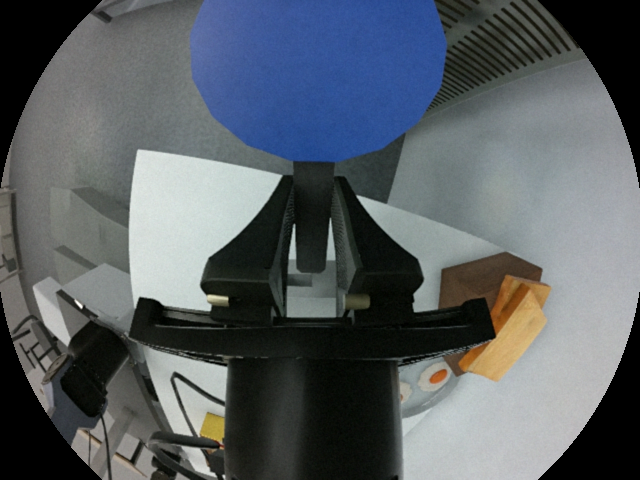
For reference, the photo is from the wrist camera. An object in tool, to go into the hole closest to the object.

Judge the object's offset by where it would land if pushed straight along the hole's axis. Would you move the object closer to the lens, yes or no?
No
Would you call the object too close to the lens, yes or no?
Yes
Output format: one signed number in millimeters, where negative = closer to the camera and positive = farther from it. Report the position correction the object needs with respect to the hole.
2
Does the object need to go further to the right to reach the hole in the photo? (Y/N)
N
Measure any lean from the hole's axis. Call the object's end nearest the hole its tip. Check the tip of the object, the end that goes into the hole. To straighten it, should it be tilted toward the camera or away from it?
Away from it
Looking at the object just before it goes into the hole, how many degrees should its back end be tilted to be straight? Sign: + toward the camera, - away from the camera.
+4°
